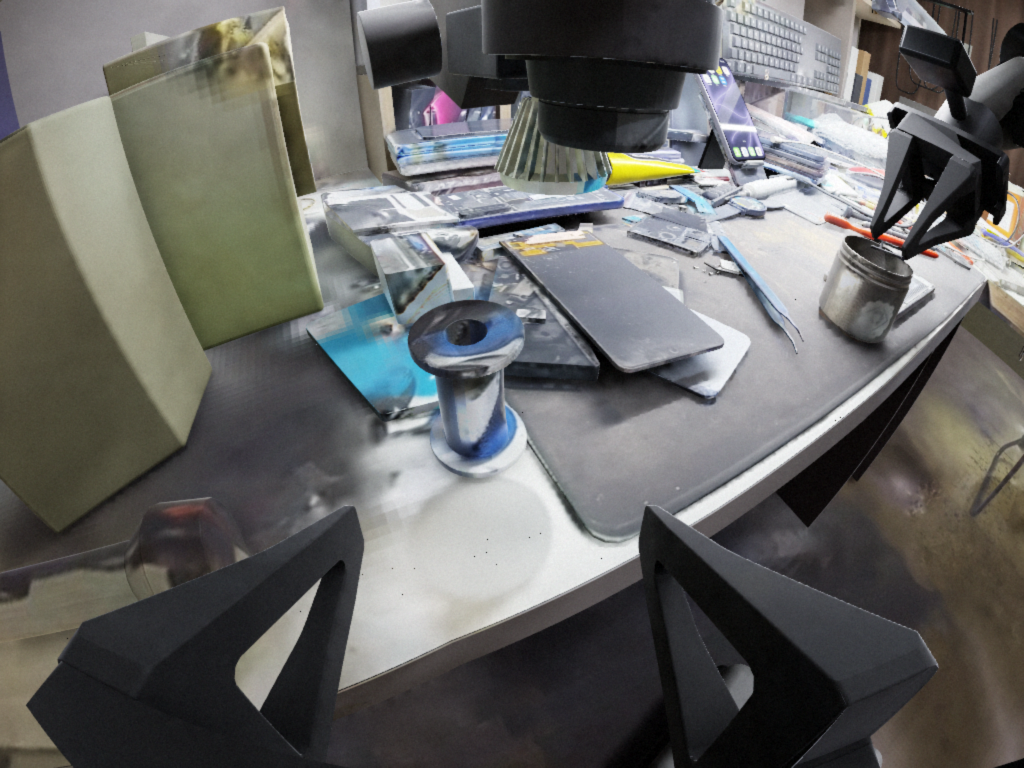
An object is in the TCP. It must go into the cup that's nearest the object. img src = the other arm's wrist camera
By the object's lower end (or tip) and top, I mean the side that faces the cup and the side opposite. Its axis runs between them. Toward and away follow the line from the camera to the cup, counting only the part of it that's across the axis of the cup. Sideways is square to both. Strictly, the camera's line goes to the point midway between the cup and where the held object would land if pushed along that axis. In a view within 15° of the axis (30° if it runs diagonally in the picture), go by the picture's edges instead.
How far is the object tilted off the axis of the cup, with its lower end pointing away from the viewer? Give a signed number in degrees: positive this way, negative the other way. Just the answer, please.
11.8

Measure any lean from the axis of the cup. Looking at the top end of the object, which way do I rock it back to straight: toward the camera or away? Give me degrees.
Away from the camera, 11.8°

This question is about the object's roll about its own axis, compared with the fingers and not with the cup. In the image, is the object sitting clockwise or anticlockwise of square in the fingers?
anticlockwise

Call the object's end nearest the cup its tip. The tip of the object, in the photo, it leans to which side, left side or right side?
right

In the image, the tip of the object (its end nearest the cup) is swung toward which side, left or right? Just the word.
right

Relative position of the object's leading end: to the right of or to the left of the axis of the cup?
Right

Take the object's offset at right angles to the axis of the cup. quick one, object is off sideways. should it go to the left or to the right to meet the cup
to the left
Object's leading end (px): (888, 249)
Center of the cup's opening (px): (878, 254)
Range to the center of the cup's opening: 35.5 cm
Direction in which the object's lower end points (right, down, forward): [0.23, 0.67, 0.71]
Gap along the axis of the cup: 0.52 cm
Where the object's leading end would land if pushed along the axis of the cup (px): (885, 256)
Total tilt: 12.9°
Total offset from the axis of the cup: 0.69 cm
